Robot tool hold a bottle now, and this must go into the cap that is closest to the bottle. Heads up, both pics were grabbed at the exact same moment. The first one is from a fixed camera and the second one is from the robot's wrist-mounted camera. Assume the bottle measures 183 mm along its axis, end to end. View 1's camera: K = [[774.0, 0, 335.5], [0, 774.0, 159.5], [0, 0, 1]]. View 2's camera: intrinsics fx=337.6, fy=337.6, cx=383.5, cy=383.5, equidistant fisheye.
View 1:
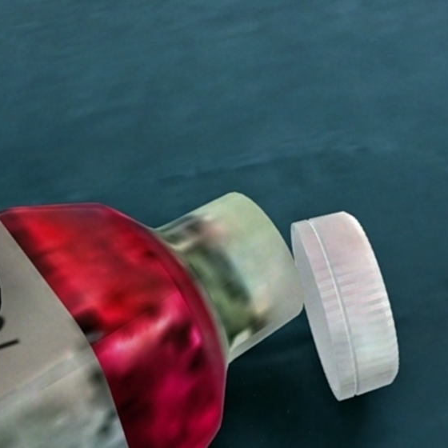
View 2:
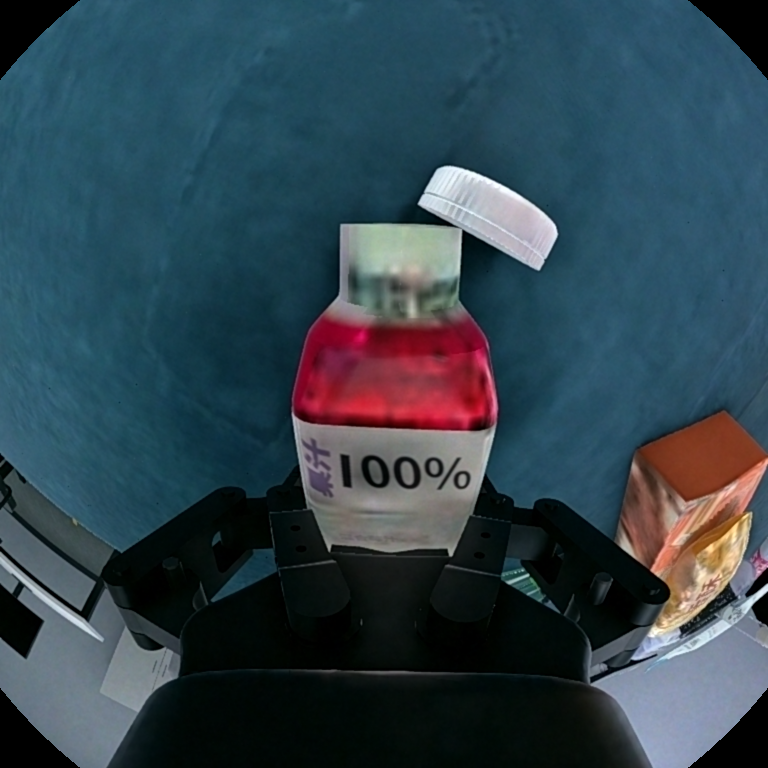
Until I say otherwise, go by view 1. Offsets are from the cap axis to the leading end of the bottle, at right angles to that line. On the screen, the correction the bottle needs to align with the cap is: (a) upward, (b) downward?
(b) downward
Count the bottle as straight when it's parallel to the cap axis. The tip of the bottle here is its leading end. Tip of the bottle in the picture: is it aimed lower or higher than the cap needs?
higher
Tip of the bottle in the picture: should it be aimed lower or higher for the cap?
lower
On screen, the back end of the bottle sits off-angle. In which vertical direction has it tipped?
Down
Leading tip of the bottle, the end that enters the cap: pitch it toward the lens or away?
Toward the lens
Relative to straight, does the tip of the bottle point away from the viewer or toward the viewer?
away
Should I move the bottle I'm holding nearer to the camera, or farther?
I should move it nearer.
